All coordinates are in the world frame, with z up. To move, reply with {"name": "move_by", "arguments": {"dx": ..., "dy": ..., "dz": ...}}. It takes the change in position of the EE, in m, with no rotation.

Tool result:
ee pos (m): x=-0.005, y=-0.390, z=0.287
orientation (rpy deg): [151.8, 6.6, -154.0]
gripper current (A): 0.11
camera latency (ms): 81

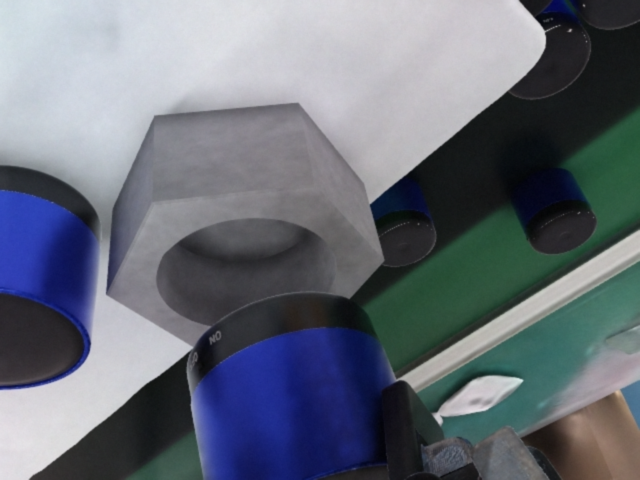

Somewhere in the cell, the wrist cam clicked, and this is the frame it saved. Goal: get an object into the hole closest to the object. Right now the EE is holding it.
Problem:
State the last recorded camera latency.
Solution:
81 ms
